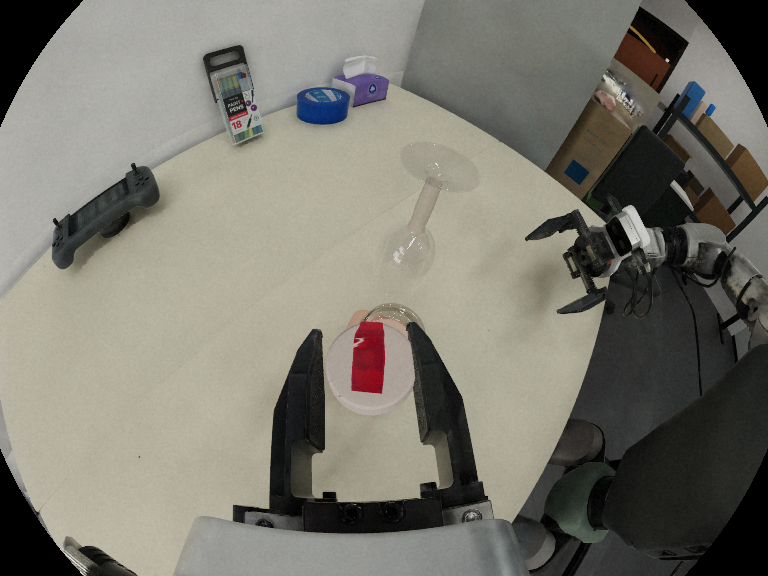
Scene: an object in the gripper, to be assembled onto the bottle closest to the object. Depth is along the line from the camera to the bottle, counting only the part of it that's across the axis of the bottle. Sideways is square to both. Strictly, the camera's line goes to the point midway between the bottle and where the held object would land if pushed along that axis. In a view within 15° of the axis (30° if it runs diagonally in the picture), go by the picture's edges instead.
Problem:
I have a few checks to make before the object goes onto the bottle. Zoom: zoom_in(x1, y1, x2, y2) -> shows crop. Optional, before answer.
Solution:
zoom_in(240, 290, 480, 530)
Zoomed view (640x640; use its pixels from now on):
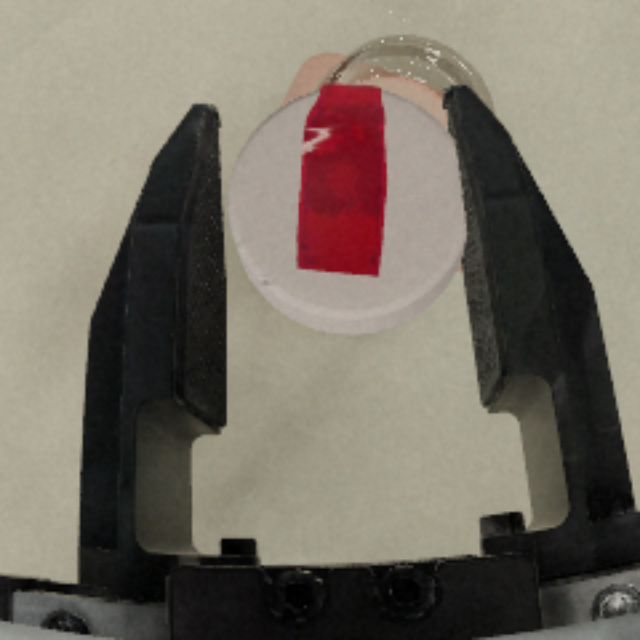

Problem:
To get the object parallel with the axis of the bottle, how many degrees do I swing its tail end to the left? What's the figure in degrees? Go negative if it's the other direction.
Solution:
-8

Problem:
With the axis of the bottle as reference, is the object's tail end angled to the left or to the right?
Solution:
Left

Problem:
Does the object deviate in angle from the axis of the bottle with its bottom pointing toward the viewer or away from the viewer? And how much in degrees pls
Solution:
Away, 5°

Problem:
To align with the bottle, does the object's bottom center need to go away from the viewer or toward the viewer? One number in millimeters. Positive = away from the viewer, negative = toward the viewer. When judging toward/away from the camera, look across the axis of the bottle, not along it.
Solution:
28.0

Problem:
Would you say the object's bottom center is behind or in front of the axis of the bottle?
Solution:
In front

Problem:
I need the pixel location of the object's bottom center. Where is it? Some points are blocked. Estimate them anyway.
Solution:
[352, 218]

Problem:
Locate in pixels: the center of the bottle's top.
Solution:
[412, 112]

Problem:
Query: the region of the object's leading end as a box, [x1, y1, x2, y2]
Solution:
[235, 110, 469, 334]

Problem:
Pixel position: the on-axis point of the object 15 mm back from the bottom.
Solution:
[349, 194]

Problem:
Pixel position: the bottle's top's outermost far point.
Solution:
[450, 46]

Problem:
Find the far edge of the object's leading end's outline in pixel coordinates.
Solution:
[407, 122]

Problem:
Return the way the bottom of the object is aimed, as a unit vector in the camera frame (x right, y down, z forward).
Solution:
[-0.01, 0.51, 0.86]

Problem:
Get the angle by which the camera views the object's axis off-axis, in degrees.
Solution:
14°

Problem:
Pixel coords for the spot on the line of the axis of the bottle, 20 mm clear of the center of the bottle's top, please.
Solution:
[436, 70]

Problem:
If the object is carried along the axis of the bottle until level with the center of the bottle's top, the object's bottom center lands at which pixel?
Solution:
[343, 231]

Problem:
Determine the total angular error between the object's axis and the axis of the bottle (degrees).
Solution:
10°
